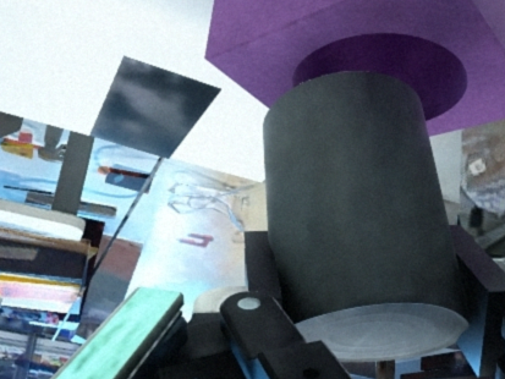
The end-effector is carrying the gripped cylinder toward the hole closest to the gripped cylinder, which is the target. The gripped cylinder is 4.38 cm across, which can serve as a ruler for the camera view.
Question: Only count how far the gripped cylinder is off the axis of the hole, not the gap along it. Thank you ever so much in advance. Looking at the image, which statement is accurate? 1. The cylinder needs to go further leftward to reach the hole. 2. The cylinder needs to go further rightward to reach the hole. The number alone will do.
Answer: 2
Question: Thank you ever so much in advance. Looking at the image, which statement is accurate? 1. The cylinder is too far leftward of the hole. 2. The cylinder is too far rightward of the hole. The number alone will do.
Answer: 1
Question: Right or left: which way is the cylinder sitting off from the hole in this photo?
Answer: left
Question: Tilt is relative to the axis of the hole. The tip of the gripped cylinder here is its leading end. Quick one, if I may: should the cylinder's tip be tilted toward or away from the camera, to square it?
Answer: Toward
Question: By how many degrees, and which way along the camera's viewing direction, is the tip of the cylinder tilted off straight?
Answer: 6° away from the camera
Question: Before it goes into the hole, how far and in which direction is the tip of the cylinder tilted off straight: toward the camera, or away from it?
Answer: 6° away from the camera
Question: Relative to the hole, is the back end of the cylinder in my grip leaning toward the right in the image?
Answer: Yes
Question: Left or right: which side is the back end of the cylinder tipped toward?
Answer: Right
